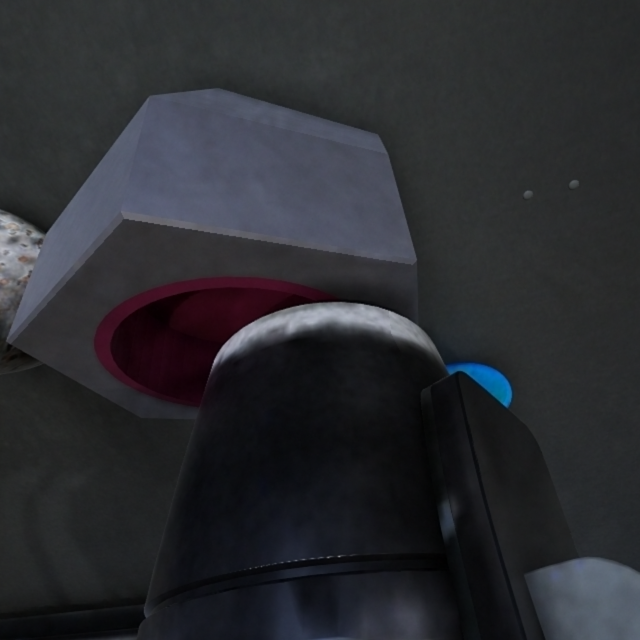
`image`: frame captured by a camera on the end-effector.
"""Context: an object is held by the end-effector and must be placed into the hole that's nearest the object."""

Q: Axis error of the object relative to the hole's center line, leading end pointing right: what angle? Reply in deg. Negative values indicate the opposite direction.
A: 2

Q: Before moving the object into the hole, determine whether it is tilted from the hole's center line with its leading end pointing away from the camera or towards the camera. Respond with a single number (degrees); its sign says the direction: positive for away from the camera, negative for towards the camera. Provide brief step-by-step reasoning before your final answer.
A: If it were straight, the object would be seen about 66° from end-on
It's seen about 55° from end-on
Its rear end leans 66 - 55 = 11° towards the camera, so its leading end points away from the camera
Final answer: 11

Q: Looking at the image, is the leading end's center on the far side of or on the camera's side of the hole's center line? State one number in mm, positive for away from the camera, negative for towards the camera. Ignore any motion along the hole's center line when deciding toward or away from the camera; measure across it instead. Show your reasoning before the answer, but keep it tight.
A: Leading end at [326, 379], hole at [242, 360]
Gap along the axis ≈ 8.1 mm
Pushed straight in, it lands at [323, 348]
Its miss has a component of 8.6 px towards the camera
Scale that way ≈ 2.0 px/mm
Offset = 8.6 / 2.0 = 4.3 mm
Final answer: -4.3
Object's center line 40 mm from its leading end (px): [341, 587]
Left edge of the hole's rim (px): [117, 366]
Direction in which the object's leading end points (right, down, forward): [-0.05, -0.73, 0.68]
